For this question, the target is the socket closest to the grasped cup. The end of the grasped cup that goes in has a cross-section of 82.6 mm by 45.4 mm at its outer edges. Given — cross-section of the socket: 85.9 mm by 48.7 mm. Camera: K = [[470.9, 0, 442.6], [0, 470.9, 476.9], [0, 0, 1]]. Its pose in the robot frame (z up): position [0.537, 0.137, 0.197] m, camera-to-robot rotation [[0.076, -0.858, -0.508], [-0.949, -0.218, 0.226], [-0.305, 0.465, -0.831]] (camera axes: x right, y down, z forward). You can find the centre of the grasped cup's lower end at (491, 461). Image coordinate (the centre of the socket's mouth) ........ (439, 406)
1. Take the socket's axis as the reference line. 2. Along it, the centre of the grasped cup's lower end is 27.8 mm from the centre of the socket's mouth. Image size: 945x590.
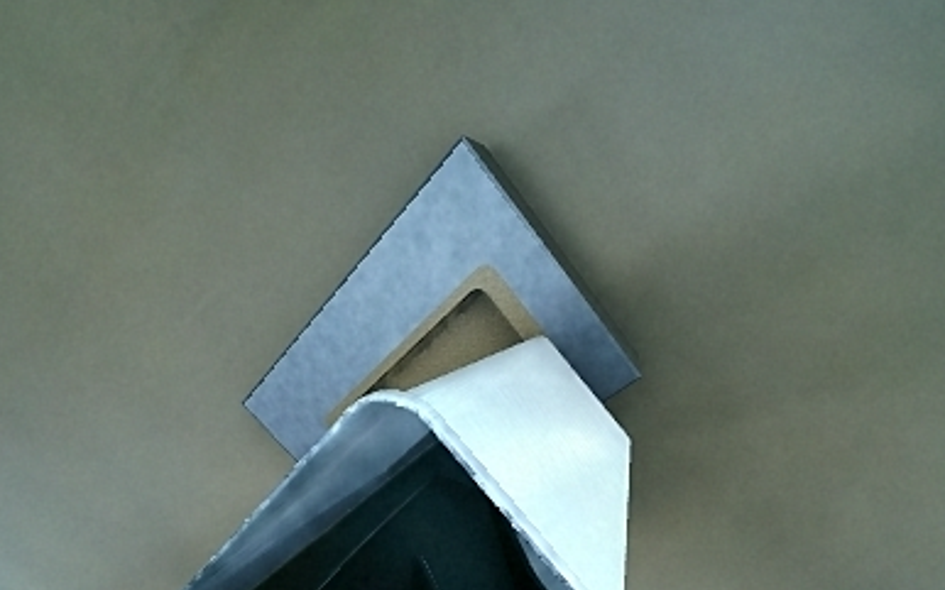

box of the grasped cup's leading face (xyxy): [381, 330, 635, 559]
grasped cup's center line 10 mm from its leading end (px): (482, 472)
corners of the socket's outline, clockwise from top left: (336, 419), (479, 283), (563, 391), (409, 499)
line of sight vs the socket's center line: 27°
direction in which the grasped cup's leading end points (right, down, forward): [0.39, -0.39, 0.84]
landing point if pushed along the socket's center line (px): (507, 430)
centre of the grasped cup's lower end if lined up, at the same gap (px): (414, 433)
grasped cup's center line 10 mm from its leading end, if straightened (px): (485, 474)
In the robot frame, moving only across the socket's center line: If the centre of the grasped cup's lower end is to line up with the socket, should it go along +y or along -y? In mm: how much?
+y, 28.7 mm
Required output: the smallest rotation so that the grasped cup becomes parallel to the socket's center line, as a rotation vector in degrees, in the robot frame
[5, -4, 0]
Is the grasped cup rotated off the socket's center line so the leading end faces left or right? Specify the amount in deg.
right, 5°
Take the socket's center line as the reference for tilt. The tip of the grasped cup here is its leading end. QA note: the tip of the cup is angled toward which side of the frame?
Right
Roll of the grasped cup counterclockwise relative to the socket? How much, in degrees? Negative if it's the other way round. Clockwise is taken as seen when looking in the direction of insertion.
3
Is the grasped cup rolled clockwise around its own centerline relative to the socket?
no
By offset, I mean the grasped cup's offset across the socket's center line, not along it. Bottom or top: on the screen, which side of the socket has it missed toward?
bottom
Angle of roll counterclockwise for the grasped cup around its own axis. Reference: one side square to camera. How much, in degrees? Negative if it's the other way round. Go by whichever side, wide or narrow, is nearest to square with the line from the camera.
-12
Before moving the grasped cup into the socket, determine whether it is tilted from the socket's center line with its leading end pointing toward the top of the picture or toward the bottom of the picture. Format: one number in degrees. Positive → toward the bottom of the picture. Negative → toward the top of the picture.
4
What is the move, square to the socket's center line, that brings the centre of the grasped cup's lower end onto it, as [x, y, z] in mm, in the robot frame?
[4.4, 28.7, 0.0]
